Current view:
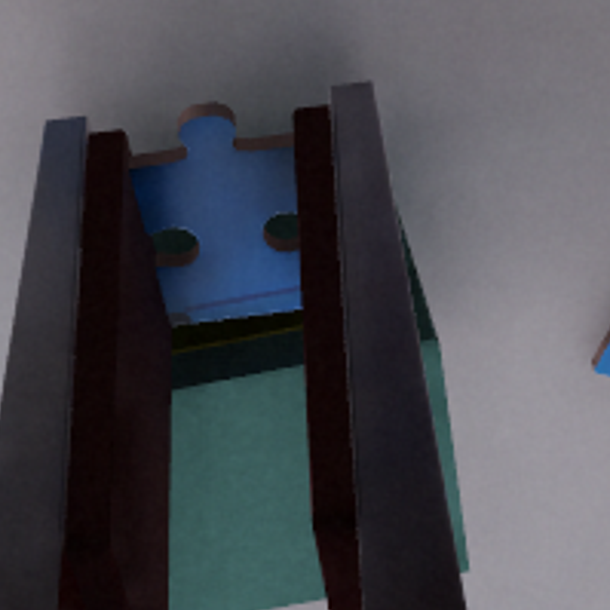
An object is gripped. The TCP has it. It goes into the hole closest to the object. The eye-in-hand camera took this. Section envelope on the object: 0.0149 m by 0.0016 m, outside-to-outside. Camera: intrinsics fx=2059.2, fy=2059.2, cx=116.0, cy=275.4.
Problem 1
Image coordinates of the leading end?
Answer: [247, 310]
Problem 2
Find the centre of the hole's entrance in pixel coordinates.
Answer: [242, 320]
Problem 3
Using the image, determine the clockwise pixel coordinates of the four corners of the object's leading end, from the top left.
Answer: [163, 314], [332, 292], [334, 305], [163, 327]
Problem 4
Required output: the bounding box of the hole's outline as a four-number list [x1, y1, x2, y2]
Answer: [142, 285, 344, 356]
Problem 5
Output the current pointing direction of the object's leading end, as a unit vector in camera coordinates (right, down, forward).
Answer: [0.19, 0.64, 0.75]
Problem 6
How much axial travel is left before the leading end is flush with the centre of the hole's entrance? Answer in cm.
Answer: 0.5 cm
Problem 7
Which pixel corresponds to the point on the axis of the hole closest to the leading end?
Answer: [233, 279]
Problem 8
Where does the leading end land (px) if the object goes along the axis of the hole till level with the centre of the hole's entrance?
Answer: [256, 351]
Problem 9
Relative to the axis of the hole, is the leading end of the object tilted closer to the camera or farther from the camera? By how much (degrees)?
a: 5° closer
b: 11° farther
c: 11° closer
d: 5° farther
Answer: b
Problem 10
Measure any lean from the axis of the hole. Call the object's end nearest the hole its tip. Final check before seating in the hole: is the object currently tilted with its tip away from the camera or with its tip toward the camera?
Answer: It is tilted with its tip 11° away from the camera.
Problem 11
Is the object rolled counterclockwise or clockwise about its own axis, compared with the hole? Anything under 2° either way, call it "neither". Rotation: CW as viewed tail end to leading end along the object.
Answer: clockwise
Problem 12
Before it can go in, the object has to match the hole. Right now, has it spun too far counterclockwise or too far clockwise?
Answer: clockwise
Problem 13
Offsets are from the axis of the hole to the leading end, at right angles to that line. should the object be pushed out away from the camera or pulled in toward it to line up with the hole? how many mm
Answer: pushed out away from the camera, 5 mm
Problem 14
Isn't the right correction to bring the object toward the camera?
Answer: No
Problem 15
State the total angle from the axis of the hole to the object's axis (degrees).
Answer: 11°
